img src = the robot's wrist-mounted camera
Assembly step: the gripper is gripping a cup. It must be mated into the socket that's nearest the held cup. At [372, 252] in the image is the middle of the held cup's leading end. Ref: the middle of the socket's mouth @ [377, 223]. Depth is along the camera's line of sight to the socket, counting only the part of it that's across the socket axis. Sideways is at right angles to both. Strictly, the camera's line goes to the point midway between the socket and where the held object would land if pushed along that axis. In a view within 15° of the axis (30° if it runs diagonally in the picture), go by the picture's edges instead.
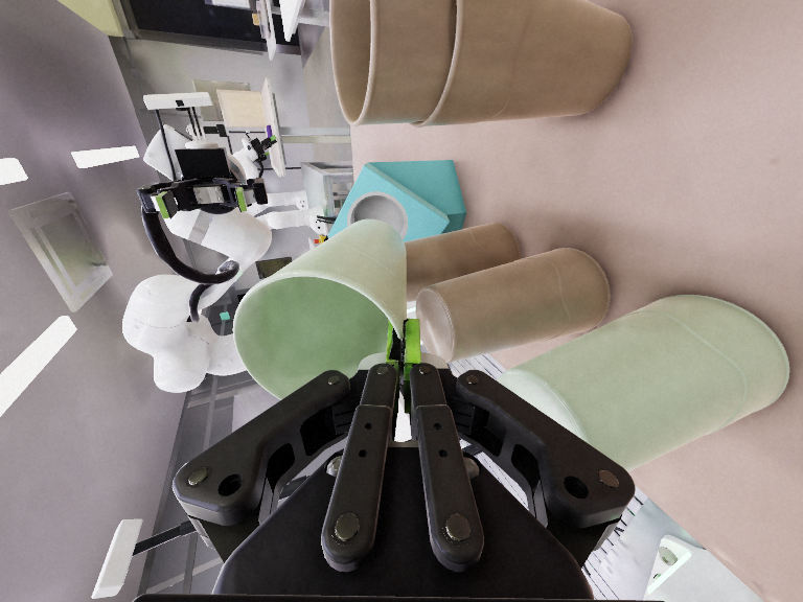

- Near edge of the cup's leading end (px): [383, 221]
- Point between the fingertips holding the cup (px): [403, 335]
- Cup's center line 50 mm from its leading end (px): [362, 271]
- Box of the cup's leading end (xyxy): [339, 218, 405, 283]
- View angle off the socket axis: 15.9°
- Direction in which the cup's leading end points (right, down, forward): [0.08, -0.46, 0.88]
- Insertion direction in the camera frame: [0.03, -0.49, 0.87]
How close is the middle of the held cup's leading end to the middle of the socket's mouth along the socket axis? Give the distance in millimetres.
Unclear at this size: about 92 to 134 mm. A closer look would settle it.
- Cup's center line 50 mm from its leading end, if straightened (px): [365, 273]
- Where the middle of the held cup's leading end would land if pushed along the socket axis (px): [382, 222]
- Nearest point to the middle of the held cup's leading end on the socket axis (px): [366, 254]
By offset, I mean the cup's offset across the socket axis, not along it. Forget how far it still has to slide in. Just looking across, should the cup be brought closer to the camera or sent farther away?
farther away
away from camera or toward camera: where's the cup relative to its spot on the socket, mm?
toward camera, 4.0 mm
